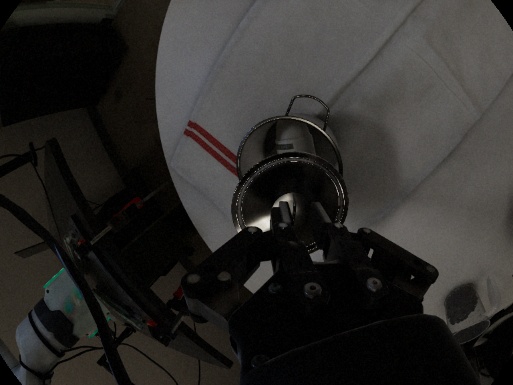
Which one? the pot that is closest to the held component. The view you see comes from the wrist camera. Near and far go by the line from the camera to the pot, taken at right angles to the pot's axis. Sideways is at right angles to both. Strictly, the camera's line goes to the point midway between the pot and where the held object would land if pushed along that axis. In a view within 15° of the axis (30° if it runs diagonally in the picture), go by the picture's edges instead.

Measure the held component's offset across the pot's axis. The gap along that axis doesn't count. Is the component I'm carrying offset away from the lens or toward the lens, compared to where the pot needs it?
It's offset away from the lens.
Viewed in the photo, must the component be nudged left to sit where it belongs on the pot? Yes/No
Yes
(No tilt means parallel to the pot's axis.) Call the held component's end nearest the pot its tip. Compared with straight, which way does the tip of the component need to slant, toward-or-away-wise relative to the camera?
Toward the camera
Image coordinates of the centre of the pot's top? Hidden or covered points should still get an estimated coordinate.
[286, 172]
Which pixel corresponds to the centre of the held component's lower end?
[291, 210]
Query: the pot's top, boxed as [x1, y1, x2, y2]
[236, 115, 343, 219]
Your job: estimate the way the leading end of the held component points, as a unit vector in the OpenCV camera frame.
[0.02, -0.38, 0.92]
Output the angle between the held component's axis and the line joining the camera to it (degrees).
29 degrees
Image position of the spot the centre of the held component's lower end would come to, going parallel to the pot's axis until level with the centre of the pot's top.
[295, 200]
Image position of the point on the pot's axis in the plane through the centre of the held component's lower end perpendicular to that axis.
[281, 179]
